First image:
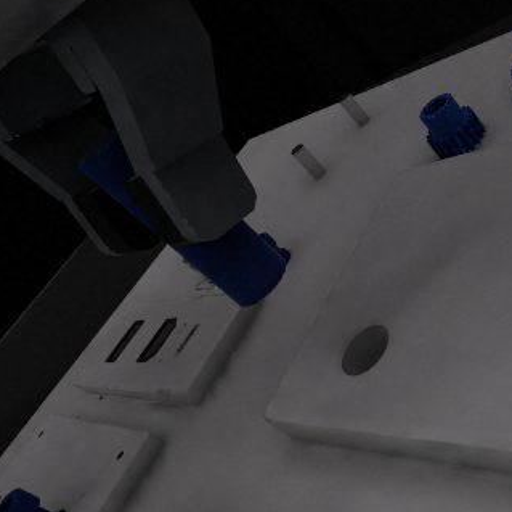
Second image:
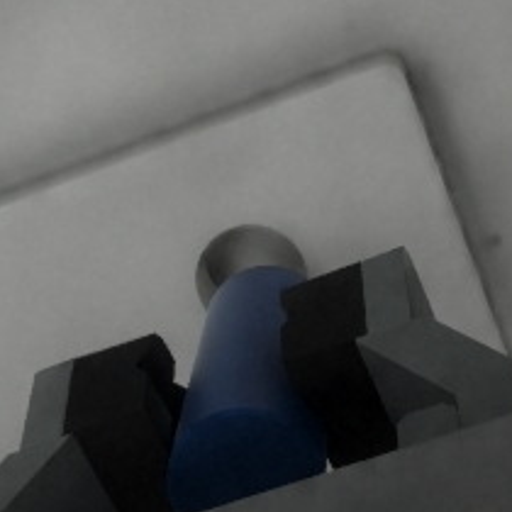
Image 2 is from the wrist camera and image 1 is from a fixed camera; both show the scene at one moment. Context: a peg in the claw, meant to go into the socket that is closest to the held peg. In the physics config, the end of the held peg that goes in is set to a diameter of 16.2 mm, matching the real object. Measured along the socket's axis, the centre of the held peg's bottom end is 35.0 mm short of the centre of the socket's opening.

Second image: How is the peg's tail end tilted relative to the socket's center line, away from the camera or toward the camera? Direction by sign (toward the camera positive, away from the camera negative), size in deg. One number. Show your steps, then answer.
If it were straight, the peg would be seen about 18° from end-on
It's seen about 19° from end-on
Its tail end leans 19 - 18 = 1° away from the camera, so its leading end points toward the camera
Final answer: -1
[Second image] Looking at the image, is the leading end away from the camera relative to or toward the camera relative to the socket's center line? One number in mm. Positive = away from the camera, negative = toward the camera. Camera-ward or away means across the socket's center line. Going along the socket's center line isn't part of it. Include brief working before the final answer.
The second image: leading end at x=268, y=323, socket at x=251, y=279
The first image: leading end at x=262, y=283, socket at x=364, y=349
Let g be the gap along the axis, d the offset away from the second image's camera, and s the offset to the right in the second image
s ≈ 3.4 mm
In the second image it looks 5.2 mm out along the axis: 0.28 g + 0.96 d - 0.02 s = 5.2
In the first image it looks 31.1 mm out along the axis: 0.83 g - 0.05 d + 0.56 s = 31.1
Solving: g = 34.9 mm, d = -4.7 mm
Final answer: -4.7
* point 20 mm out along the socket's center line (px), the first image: x=318, y=308
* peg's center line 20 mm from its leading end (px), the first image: x=206, y=231
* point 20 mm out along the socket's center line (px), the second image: x=243, y=319
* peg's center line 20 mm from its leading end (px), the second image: x=260, y=379
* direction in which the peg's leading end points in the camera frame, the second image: [0.05, -0.28, 0.96]
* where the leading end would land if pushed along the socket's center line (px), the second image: x=279, y=252
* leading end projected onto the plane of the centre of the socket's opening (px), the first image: x=348, y=356
